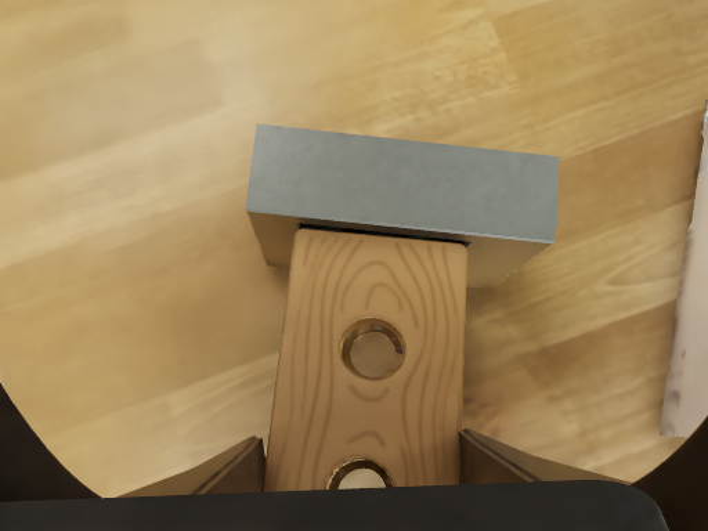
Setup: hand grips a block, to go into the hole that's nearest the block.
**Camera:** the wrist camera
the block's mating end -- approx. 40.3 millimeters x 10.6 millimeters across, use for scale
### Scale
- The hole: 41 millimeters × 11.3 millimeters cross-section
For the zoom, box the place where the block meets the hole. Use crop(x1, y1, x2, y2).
crop(180, 131, 580, 531)
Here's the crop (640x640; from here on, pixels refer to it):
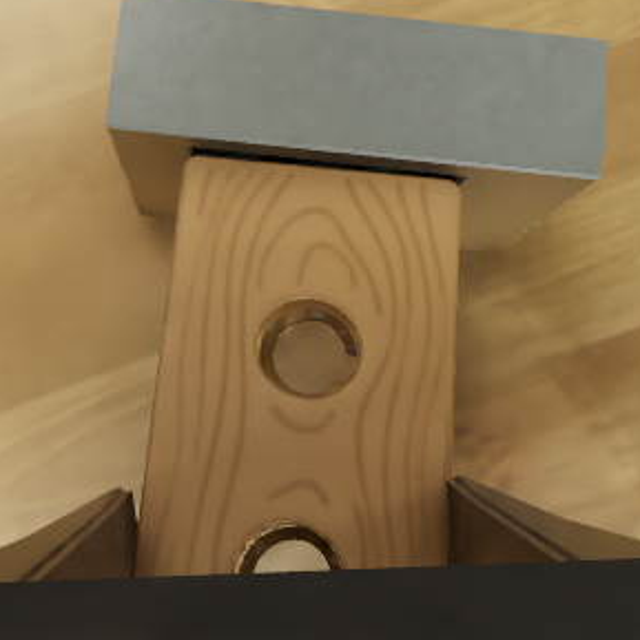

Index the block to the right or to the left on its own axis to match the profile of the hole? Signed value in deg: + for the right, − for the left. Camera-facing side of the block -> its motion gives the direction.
4

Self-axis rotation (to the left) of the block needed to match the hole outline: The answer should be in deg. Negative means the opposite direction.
-4

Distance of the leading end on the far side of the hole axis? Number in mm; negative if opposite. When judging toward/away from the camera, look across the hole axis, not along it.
-2.3

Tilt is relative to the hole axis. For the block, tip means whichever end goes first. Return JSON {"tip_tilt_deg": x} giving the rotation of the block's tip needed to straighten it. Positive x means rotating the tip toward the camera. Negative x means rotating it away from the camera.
{"tip_tilt_deg": 7}

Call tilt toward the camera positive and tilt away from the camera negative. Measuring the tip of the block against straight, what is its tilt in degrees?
-7°

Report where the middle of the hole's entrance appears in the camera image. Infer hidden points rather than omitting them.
(325, 170)

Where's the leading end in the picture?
(321, 172)

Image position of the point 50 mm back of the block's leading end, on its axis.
(292, 518)

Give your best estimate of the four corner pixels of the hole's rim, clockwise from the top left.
(188, 146), (468, 176), (453, 192), (190, 165)

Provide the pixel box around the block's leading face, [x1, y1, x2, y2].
[189, 149, 454, 193]

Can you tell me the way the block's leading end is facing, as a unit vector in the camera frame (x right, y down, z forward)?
[0.09, -0.94, 0.33]

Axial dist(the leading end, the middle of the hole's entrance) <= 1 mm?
yes

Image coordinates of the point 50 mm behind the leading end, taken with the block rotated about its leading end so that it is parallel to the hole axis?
(289, 518)

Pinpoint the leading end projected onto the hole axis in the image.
(325, 176)

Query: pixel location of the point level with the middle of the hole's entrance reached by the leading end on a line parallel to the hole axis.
(322, 166)

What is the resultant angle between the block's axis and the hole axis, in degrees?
7°
